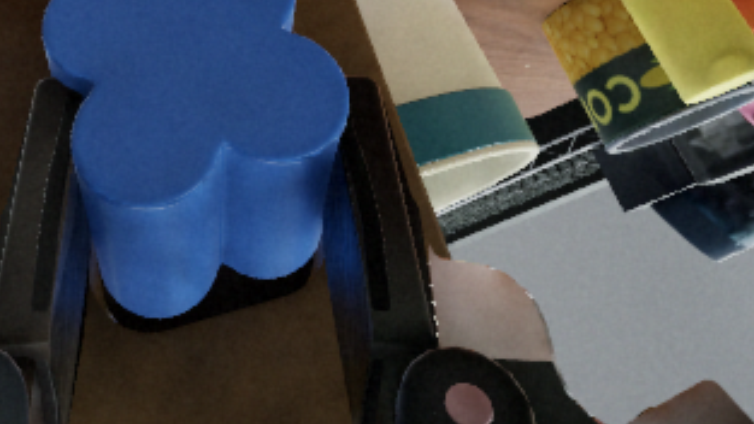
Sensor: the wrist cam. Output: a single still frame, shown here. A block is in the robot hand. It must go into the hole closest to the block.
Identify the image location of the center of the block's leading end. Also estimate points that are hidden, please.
[194, 184]

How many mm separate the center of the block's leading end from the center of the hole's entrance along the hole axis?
Can't tell exactly from nearly end-on: roughly 7 to 25 mm. A look from the side would settle it.

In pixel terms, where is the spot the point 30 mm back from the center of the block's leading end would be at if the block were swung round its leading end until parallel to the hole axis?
[191, 140]

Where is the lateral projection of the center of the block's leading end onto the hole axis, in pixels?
[193, 172]

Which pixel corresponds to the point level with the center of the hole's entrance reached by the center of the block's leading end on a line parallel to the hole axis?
[194, 195]

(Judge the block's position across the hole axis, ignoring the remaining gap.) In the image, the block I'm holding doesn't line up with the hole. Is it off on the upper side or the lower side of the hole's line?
lower

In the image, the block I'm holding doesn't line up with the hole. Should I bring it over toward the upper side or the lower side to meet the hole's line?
upper

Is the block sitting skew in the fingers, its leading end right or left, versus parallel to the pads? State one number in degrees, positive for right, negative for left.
1

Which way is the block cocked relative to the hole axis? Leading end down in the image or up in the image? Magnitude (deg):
Down, 13°

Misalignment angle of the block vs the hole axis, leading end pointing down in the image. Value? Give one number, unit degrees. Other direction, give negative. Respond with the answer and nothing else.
13

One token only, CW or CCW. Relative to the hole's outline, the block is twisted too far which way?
CCW
